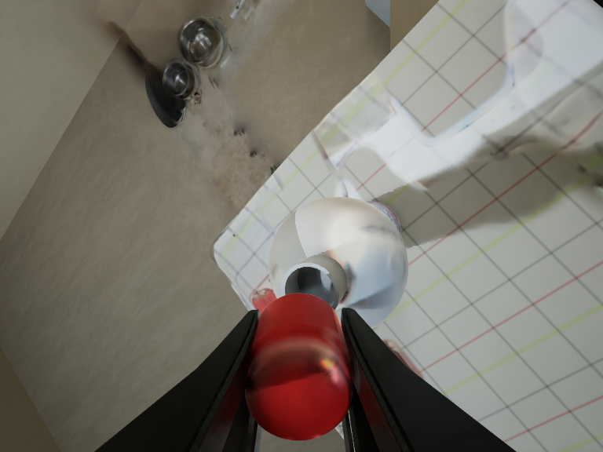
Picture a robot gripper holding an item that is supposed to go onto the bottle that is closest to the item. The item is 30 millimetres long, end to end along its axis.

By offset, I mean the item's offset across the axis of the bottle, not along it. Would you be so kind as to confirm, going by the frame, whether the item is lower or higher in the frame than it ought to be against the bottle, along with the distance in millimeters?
Lower, 9.7 mm
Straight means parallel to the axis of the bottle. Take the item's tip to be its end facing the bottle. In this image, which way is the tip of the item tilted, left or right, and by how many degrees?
Left, 20 degrees
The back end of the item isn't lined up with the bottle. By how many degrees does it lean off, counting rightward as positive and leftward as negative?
+20°
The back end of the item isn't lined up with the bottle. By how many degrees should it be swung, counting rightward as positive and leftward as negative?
-20°
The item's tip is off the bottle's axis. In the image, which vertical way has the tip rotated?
Up
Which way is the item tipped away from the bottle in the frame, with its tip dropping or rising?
rising
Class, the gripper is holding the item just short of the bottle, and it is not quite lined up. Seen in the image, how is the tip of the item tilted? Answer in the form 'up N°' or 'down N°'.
up 4°
